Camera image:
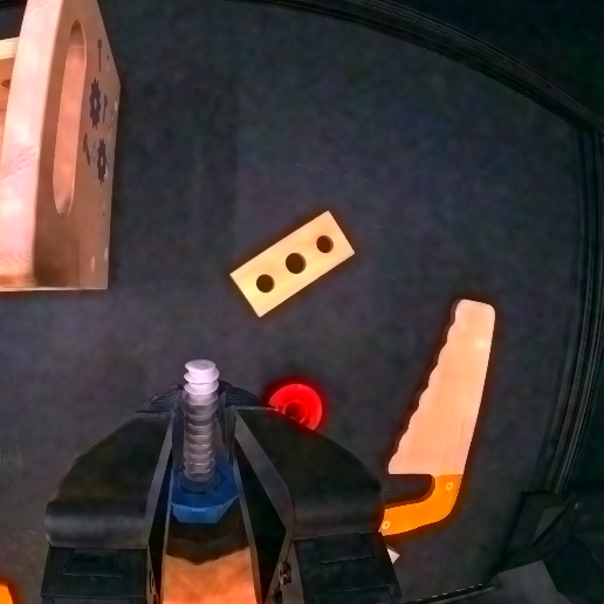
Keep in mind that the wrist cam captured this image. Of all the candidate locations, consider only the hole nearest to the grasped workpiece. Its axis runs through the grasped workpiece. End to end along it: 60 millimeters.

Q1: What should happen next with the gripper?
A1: Swing the grasped workpiece's rear end 13° away from the camera, pivoting on its leading end. Shift the grasped workpiece 3 mm away from the camera. Then push it straight in.
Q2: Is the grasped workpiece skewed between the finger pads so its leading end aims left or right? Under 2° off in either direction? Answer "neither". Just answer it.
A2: neither
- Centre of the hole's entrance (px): (198, 517)
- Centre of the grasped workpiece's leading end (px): (198, 502)
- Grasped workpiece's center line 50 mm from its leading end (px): (201, 391)
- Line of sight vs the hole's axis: 59°
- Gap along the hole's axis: 9 mm
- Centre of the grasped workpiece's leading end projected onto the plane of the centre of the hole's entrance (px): (198, 521)
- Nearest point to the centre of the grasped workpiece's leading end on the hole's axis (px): (198, 499)
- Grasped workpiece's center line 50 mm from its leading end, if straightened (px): (200, 381)
